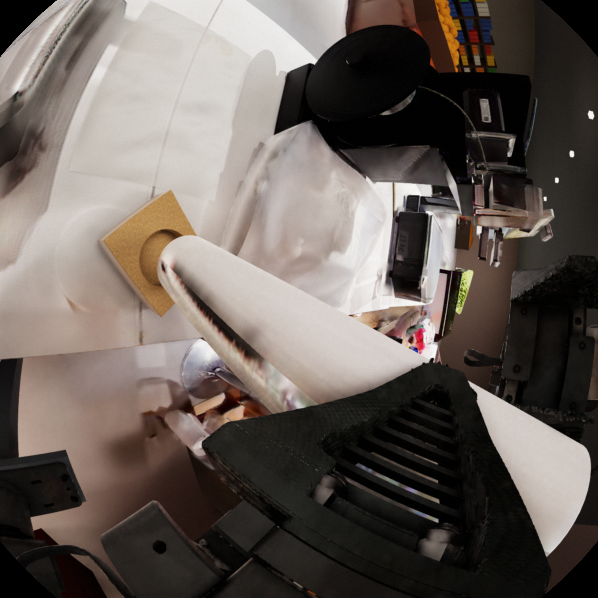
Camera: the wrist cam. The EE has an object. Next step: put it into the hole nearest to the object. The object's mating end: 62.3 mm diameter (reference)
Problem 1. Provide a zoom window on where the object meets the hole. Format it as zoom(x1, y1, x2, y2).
zoom(80, 120, 450, 490)
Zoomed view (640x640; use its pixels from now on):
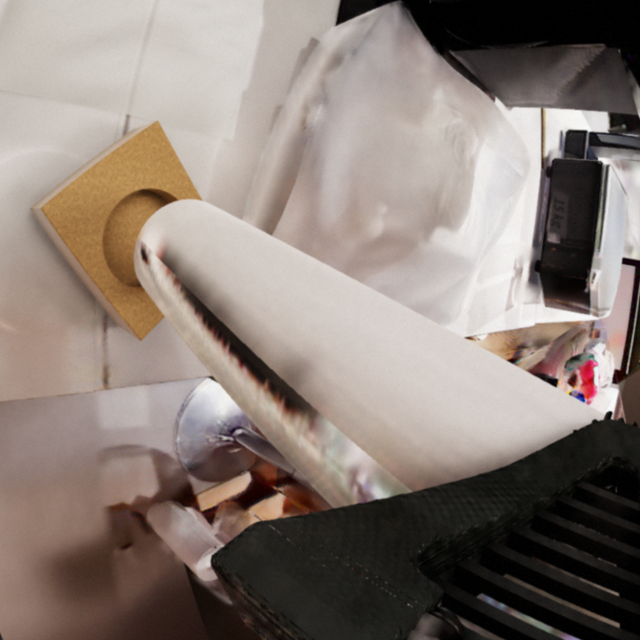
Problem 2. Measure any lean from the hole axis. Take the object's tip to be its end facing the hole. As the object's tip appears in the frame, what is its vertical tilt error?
Tip tilted up
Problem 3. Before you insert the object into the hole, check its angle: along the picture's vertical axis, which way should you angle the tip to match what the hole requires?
Down
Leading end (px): (184, 252)
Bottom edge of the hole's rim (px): (140, 291)
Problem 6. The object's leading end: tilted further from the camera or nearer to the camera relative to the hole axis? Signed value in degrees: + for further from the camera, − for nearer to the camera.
5
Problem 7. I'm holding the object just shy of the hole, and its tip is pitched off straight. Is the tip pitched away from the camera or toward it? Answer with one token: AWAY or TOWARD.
AWAY
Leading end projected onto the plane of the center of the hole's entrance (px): (157, 247)
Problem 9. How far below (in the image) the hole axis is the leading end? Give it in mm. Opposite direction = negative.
3
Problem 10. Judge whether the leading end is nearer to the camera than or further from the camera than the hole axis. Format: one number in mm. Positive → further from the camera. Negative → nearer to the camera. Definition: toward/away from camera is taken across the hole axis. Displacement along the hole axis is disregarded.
7
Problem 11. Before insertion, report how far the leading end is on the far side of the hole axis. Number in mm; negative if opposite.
7
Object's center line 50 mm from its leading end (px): (219, 281)
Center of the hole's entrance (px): (149, 240)
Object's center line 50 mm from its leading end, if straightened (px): (232, 261)
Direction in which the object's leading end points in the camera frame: [-0.67, -0.38, 0.64]
